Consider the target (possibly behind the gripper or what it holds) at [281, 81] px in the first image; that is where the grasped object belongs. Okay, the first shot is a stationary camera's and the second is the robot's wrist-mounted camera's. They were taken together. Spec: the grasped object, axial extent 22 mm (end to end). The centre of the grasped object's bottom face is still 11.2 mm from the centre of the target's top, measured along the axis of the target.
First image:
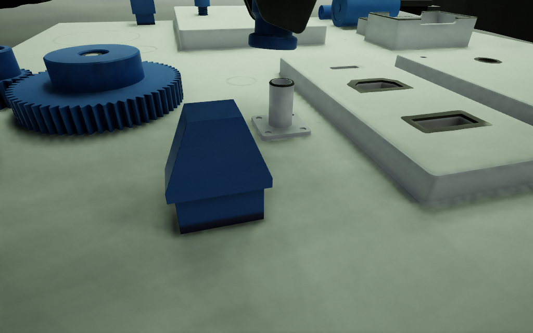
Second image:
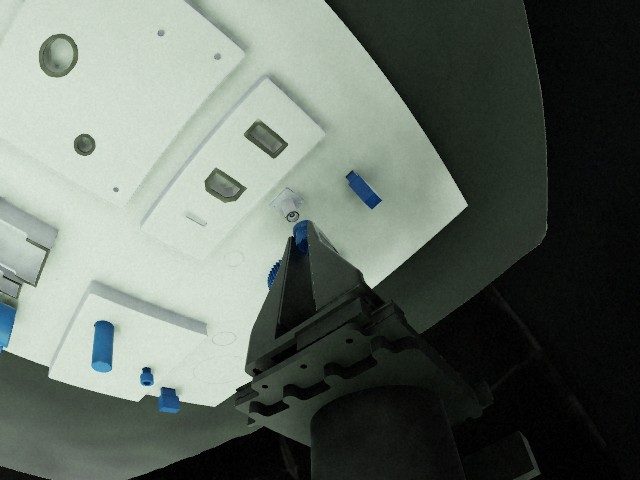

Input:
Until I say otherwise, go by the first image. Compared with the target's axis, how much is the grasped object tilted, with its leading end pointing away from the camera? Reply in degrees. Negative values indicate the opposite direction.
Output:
-7
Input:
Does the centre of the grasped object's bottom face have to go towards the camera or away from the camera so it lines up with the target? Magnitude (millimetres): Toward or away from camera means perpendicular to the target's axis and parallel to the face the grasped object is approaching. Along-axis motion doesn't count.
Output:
away, 3 mm
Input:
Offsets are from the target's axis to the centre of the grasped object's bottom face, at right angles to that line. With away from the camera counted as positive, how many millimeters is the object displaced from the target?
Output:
-3 mm
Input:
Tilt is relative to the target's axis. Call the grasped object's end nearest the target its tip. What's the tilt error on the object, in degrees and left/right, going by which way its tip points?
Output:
3° left
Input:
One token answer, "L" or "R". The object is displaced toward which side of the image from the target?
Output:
L
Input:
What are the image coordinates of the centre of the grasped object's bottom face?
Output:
x=272, y=47
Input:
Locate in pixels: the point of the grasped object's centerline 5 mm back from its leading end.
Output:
x=273, y=29
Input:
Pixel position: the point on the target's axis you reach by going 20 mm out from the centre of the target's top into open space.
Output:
x=284, y=14
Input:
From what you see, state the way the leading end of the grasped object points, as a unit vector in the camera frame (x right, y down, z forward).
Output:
[-0.07, 0.90, 0.43]
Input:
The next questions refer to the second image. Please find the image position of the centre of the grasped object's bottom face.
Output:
x=304, y=229
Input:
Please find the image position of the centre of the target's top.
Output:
x=293, y=217
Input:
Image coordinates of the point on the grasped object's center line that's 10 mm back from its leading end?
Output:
x=307, y=240
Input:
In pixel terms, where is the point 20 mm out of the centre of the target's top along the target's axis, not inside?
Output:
x=302, y=237
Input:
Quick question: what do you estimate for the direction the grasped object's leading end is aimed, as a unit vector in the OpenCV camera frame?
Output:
[-0.20, -0.65, 0.73]
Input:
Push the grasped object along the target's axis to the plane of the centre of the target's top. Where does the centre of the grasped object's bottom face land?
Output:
x=299, y=218
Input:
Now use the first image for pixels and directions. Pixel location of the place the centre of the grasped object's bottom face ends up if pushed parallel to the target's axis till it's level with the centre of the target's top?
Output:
x=271, y=84
